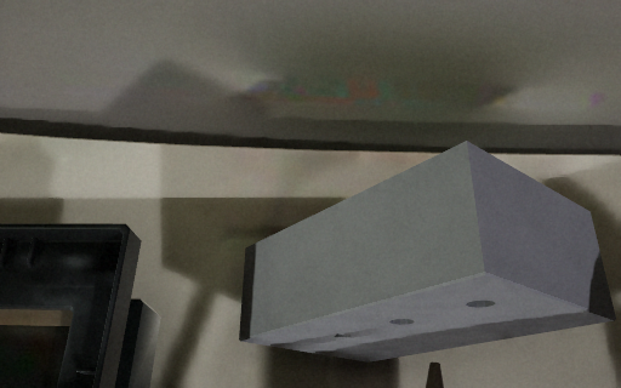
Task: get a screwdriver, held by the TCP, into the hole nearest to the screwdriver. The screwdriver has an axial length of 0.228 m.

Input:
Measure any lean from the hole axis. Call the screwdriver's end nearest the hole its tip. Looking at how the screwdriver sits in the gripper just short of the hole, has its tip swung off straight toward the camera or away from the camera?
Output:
Its tip has swung 8° away from the camera.

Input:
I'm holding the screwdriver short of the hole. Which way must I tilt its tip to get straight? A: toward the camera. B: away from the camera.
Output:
A

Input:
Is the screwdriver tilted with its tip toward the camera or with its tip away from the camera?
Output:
It's tilted 8° with its tip away from the camera.

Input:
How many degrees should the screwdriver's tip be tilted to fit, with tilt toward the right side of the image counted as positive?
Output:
-6°

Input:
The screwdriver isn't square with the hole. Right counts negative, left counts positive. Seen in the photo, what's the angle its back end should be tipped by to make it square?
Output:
-6°

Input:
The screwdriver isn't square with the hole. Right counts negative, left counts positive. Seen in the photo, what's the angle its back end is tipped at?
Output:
6°

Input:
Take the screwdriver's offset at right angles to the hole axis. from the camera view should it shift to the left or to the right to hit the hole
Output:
to the left
